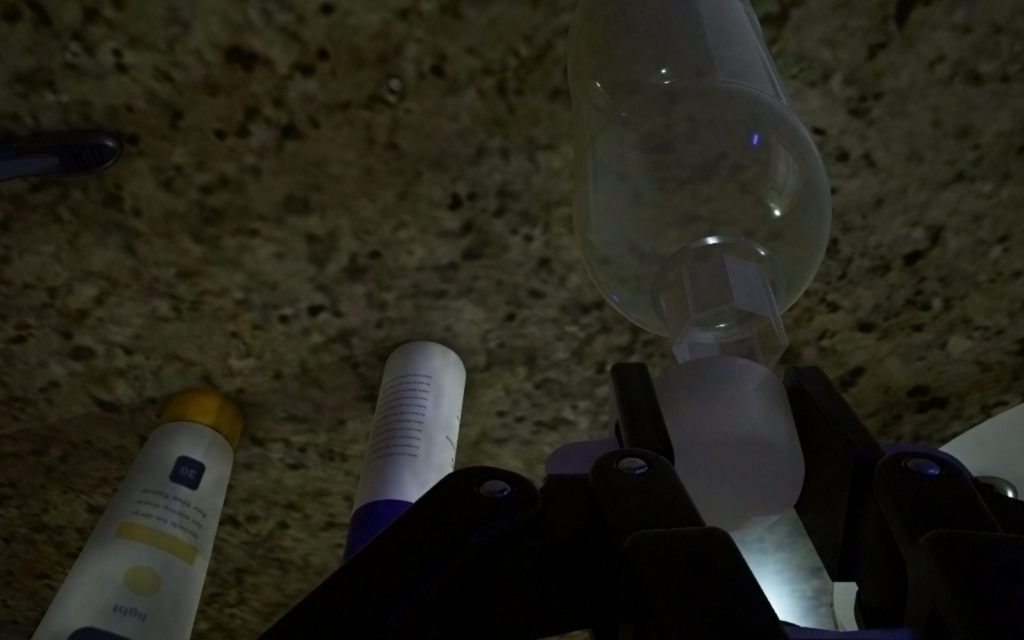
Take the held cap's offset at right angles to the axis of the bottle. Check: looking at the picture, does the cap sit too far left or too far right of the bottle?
Too far left

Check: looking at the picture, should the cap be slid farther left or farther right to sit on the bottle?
Farther right

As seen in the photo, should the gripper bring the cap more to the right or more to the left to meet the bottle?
It should bring it more to the right.

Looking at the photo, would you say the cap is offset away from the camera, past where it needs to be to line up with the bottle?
Yes

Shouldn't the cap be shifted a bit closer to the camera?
Yes
